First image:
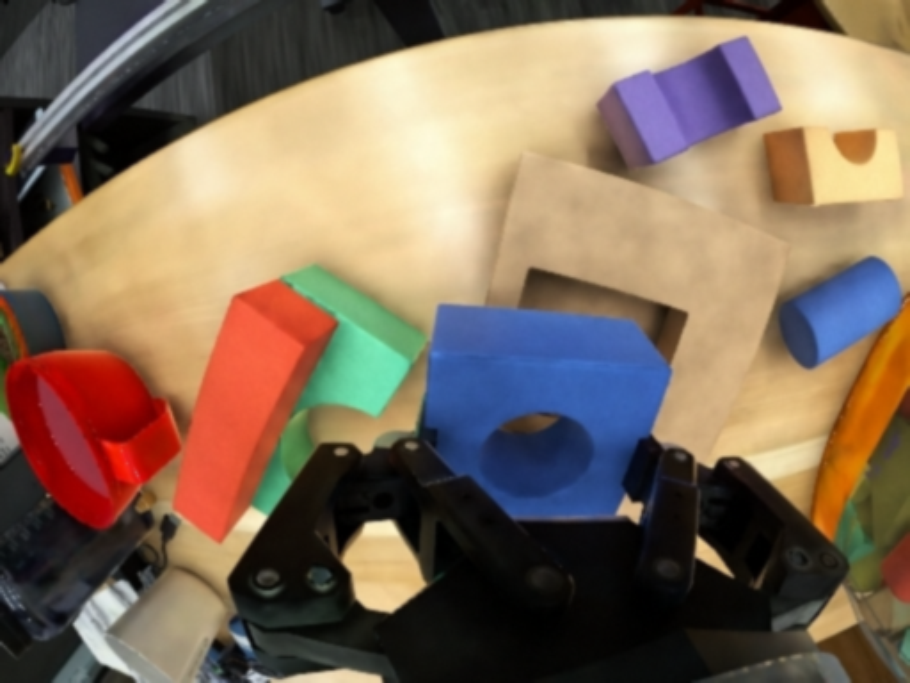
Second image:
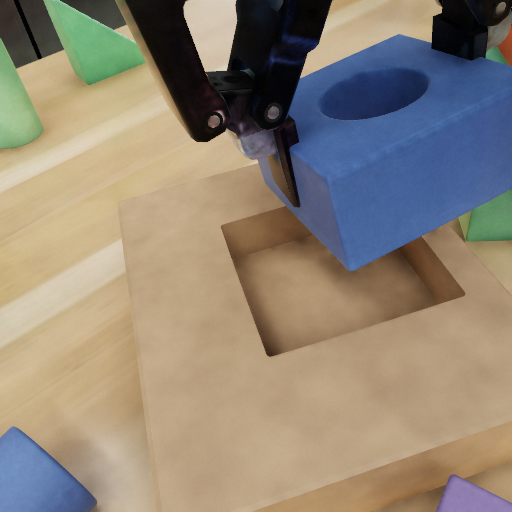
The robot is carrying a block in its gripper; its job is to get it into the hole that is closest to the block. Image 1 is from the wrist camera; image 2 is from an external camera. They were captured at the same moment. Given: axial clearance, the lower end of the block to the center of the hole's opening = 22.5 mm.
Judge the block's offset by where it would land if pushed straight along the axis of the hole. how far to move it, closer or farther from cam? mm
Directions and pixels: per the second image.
closer, 20 mm

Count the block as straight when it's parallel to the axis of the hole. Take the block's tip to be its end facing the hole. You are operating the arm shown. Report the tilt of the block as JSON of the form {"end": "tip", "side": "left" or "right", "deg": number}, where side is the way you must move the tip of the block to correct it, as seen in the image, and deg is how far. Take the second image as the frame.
{"end": "tip", "side": "left", "deg": 9}

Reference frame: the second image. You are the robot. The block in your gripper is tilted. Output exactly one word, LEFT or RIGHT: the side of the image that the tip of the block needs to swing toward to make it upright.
LEFT

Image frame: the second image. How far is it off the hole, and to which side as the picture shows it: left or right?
21 mm to the right

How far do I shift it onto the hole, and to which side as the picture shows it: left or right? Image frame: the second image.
21 mm to the left

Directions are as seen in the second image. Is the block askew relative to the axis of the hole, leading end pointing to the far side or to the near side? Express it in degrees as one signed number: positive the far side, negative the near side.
-3

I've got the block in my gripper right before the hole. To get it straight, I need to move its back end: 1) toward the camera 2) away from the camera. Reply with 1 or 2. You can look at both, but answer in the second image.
1

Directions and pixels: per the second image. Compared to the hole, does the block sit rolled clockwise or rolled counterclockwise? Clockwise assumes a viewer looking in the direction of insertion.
counterclockwise
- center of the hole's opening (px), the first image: [587, 370]
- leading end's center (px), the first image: [525, 396]
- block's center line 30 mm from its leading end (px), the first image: [535, 445]
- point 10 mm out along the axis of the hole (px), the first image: [590, 379]
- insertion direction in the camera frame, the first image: [0.12, -0.32, 0.94]
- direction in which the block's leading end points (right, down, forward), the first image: [0.02, -0.45, 0.89]
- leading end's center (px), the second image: [383, 181]
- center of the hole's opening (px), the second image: [330, 256]
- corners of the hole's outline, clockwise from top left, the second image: [219, 224], [376, 180], [469, 294], [267, 359]
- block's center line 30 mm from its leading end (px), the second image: [373, 112]
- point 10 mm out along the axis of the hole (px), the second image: [329, 238]
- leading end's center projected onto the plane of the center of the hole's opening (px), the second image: [381, 223]
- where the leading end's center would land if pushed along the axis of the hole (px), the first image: [524, 374]

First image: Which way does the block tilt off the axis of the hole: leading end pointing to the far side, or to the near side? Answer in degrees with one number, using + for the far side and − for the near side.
-10

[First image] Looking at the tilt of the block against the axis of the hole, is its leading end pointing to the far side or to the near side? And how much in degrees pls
near side, 10°
